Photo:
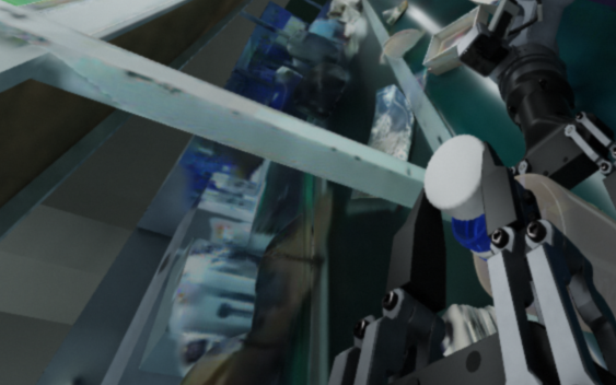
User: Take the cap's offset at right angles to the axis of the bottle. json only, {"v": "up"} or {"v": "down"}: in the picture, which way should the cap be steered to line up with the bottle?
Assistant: {"v": "down"}

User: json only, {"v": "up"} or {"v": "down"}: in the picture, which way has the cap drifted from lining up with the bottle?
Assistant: {"v": "up"}

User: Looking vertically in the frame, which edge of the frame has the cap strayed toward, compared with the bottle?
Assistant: The top edge

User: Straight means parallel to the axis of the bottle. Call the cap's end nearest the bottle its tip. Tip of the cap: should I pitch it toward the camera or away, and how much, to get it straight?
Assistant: Toward, 12°

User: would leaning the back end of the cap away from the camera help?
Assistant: yes

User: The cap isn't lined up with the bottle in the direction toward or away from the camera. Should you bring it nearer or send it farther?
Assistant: Farther

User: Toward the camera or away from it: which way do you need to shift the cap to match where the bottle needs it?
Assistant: Away

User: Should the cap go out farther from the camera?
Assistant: Yes

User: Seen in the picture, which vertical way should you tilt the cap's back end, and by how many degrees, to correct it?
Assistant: Down, 4°
